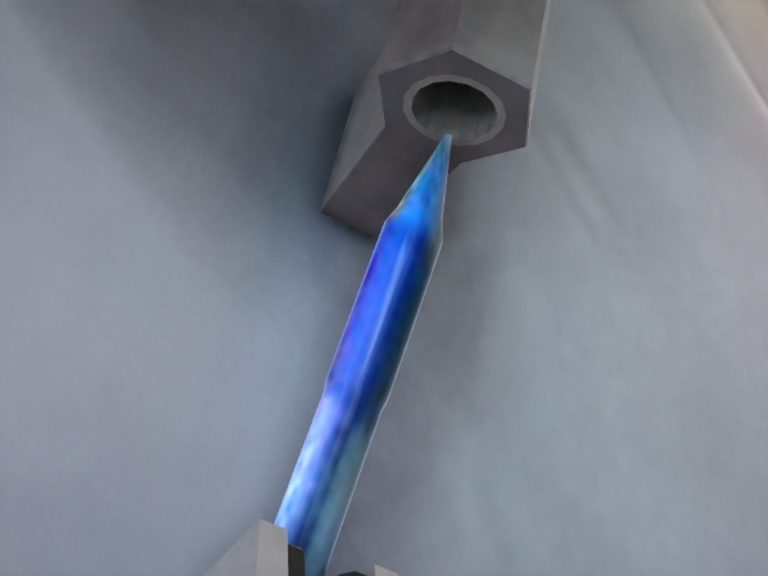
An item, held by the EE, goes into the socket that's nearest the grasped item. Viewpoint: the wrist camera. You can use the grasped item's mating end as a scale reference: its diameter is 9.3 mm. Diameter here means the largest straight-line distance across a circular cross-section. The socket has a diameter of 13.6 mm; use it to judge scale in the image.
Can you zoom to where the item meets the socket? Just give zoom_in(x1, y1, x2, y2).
zoom_in(330, 30, 600, 300)
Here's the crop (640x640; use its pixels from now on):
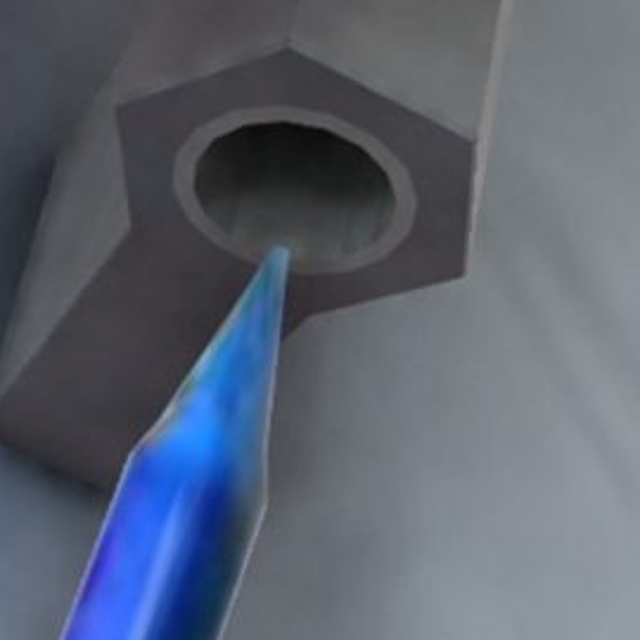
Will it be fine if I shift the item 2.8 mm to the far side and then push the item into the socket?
Not yet. That move goes the wrong way. Swing the item's tail end 6 degrees right and 9 degrees to the near side, pivoting on its leading end. Shift the item 2.8 mm to the near side. Then guide it straight in.
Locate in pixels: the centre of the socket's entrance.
[293, 194]
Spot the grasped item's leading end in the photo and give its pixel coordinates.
[280, 251]
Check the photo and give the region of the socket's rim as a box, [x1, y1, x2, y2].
[192, 121, 396, 261]
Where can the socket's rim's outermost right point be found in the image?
[394, 216]
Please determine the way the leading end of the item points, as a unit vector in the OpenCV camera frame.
[0.32, -0.89, 0.34]
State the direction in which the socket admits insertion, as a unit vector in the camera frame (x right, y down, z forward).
[0.21, -0.85, 0.48]
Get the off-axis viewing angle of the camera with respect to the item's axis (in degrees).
60 degrees
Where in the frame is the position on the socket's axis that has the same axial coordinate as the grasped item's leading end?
[286, 225]
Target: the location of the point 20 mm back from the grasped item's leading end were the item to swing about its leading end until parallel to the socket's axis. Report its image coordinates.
[225, 494]
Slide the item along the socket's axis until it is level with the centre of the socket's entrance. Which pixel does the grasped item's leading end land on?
[287, 220]
